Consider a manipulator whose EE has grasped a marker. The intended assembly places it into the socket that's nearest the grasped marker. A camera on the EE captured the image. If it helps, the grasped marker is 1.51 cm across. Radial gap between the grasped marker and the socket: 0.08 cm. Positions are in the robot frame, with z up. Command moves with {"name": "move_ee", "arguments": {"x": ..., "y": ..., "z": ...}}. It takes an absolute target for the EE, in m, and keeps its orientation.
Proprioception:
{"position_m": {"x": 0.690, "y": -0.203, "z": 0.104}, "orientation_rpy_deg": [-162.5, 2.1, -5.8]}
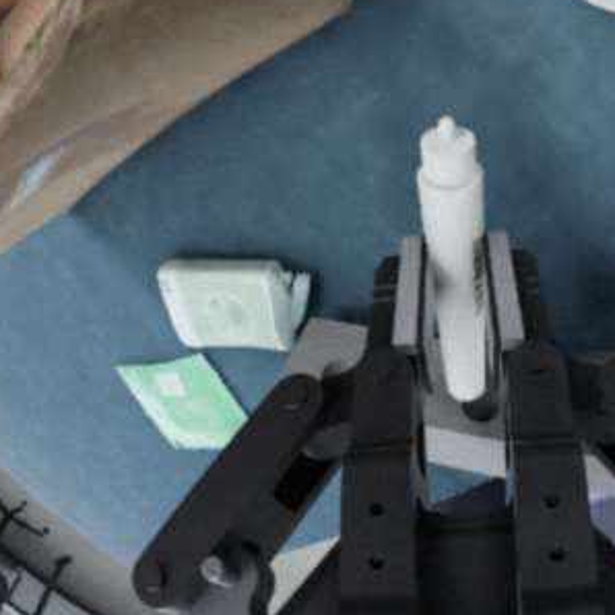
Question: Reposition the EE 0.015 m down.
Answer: {"name": "move_ee", "arguments": {"x": 0.690, "y": -0.203, "z": 0.089}}
